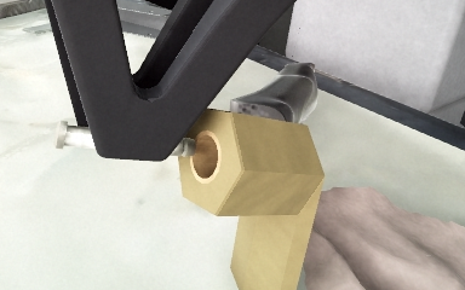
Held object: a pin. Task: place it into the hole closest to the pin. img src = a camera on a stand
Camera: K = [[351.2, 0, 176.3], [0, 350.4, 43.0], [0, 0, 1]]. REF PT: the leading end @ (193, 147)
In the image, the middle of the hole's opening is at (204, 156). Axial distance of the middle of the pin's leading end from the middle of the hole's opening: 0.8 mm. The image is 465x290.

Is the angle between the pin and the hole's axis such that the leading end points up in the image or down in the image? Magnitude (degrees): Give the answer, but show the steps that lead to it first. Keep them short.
Leading end at (193, 147)
20 mm back along its center line: (102, 139)
If it were straight, that would be at (109, 139)
The difference has a component of 0.1 px down in the image
At about 5.17 px/mm, that's 0.1 / 5.17 = 0.0 mm
Its tail end leans asin(0.0 / 20) = 0° that way
Answer: 0 degrees
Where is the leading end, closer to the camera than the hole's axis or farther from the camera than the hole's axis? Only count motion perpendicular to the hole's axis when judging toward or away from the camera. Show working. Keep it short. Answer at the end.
Leading end at (193, 147), hole at (204, 156)
Gap along the axis ≈ 0.8 mm
Pushed straight in, it lands at (195, 148)
Its miss has a component of 9.4 px farther from the camera
Scale that way ≈ 2.74 px/mm
Offset = 9.4 / 2.74 = 3.4 mm
Answer: Farther
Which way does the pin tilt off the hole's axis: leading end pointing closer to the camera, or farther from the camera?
Closer
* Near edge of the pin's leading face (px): (196, 147)
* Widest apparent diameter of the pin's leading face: 19 px
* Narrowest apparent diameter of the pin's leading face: 6 px
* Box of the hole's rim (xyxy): [192, 134, 218, 178]
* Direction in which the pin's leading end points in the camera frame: [0.95, 0.17, 0.25]
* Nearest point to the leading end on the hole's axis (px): (201, 156)
